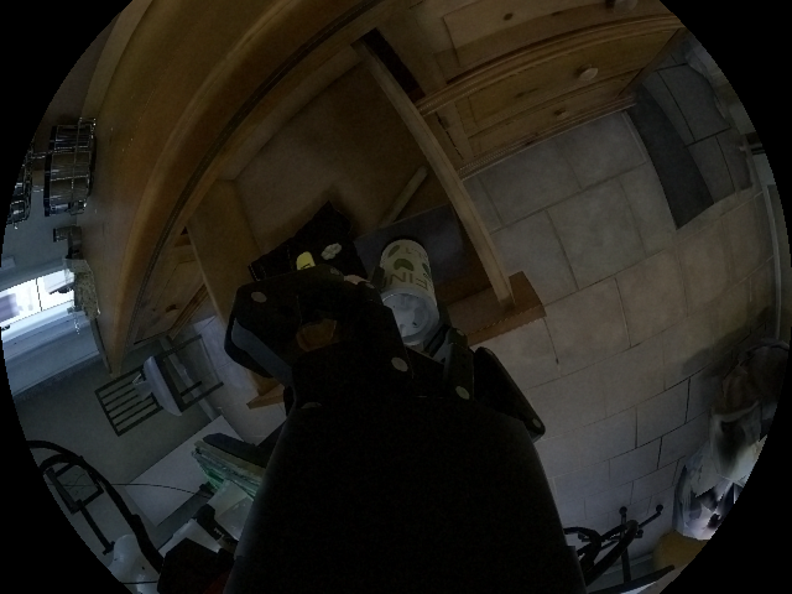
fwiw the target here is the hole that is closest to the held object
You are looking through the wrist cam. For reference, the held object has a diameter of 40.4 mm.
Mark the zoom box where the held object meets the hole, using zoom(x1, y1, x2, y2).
zoom(350, 220, 480, 350)
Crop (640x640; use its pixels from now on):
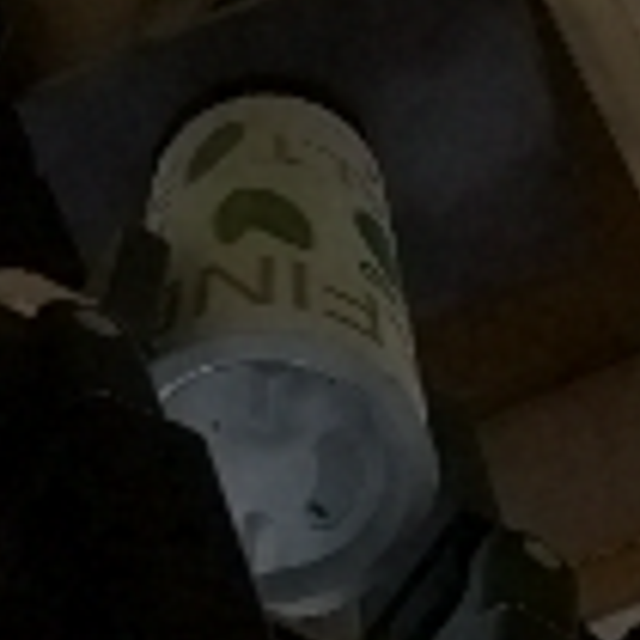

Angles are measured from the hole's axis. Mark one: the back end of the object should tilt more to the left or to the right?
right

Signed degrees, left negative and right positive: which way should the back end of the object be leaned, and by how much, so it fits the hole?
+3°

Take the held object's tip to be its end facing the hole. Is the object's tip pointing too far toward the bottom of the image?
No

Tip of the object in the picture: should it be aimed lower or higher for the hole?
lower

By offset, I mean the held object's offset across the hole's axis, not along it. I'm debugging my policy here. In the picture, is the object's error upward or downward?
Upward

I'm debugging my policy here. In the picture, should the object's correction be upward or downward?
Downward
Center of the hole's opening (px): (265, 192)
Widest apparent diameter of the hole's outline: 237 px
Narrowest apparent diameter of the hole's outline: 229 px
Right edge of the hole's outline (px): (383, 192)
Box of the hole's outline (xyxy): [147, 75, 382, 304]
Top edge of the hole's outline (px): (266, 74)
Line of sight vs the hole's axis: 13°
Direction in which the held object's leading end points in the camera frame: [0.03, -0.48, 0.88]

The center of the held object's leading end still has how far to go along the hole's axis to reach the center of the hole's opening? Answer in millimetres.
Hard to tell when looking along the axis: about 0 to 24 mm. A side view would settle it.
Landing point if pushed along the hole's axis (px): (263, 177)
